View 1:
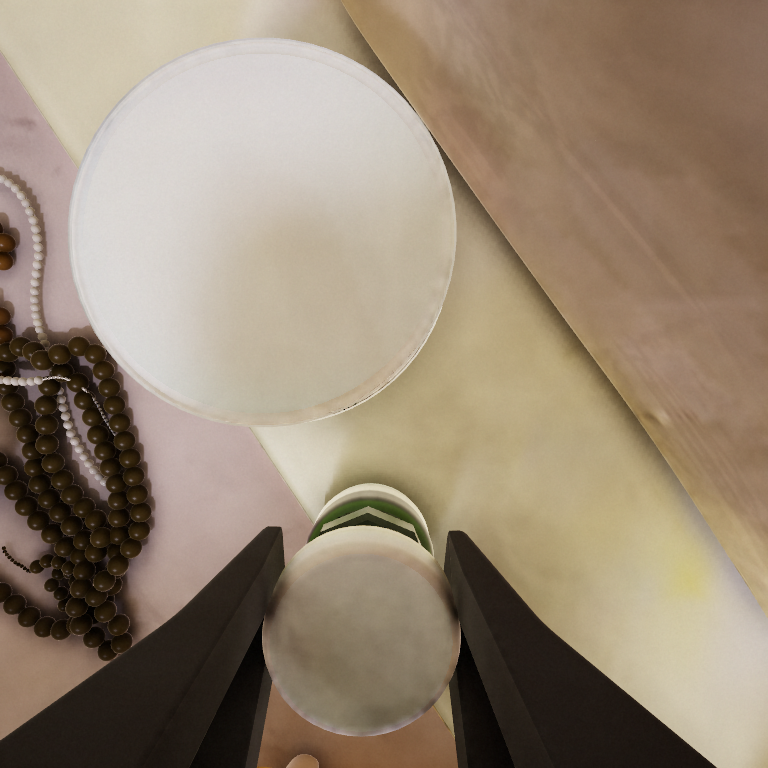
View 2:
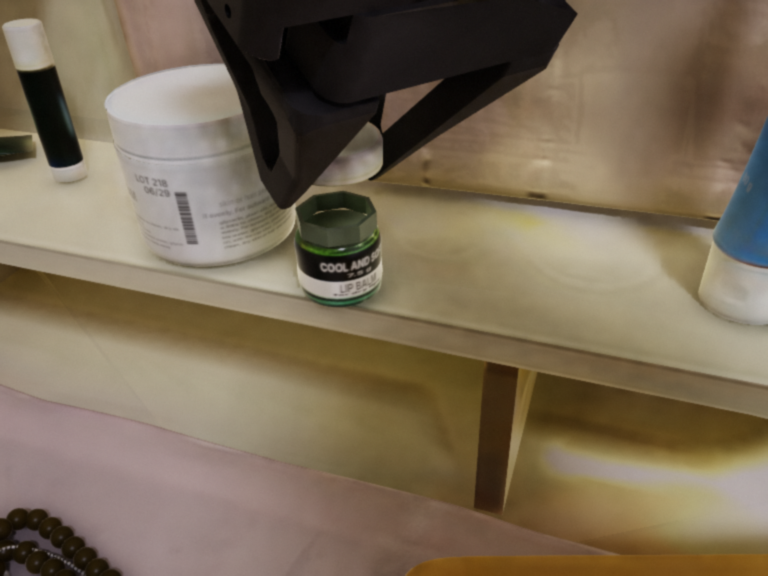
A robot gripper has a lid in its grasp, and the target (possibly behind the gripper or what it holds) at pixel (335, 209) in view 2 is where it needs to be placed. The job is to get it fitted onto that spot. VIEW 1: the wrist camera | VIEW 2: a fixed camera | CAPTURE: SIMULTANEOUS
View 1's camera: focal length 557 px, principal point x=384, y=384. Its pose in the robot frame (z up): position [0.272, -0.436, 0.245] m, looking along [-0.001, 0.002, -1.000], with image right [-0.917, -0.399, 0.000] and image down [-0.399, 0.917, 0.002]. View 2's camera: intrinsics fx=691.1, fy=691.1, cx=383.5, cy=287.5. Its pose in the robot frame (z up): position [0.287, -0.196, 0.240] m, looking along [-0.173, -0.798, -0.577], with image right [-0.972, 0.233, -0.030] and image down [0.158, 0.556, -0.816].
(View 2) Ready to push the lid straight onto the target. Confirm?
No. Swing the lid's rear end 2 deg left and 3 deg farther from the camera, pivoting on its leading end. Then push it straight on.
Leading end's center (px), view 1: x=363, y=616
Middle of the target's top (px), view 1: x=367, y=579
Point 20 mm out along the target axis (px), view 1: x=363, y=620
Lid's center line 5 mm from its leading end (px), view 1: x=362, y=630
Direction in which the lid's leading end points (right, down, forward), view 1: [-0.01, -0.07, 1.00]
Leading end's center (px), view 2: x=331, y=161
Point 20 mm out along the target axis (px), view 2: x=331, y=153
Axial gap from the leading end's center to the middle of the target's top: 17.5 mm
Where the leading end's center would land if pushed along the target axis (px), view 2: x=335, y=210
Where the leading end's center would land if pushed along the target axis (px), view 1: x=366, y=580
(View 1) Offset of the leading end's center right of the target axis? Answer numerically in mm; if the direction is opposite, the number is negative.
-0.2
